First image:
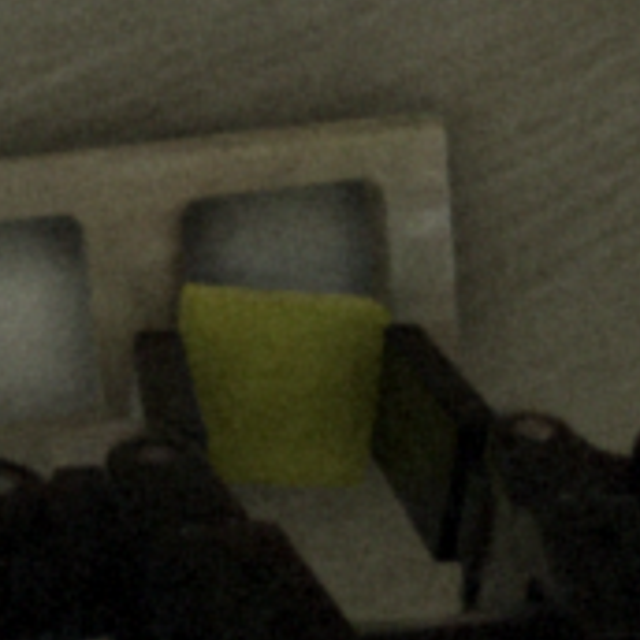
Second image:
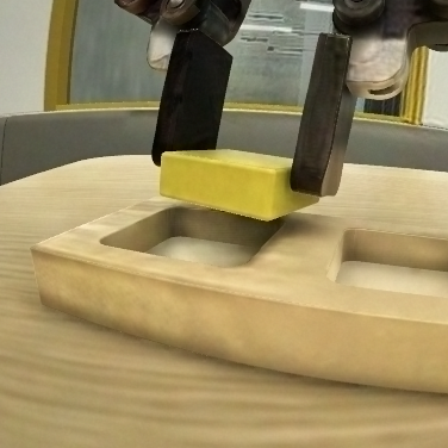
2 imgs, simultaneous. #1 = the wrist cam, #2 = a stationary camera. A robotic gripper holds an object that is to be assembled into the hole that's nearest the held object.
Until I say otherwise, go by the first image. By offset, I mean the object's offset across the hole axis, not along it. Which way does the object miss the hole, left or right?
left
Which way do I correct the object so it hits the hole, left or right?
right
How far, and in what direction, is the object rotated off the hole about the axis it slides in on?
11 degrees clockwise
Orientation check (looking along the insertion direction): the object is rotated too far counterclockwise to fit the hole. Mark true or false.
False
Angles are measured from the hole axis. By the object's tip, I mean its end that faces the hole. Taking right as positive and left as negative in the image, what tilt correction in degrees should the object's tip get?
-3°
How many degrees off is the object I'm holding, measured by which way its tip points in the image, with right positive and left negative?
3°
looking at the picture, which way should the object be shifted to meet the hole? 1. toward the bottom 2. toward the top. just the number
2
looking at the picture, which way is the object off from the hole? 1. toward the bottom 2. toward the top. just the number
1
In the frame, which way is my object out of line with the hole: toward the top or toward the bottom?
bottom
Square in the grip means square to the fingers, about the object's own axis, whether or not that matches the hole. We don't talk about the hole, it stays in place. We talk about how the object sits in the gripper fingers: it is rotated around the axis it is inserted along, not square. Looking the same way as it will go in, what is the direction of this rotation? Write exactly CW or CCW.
CW
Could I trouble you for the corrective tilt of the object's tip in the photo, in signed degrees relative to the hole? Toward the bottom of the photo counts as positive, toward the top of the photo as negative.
+3°
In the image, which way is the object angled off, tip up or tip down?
Tip up
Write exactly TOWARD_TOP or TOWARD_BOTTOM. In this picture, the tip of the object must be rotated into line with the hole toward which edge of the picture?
TOWARD_BOTTOM
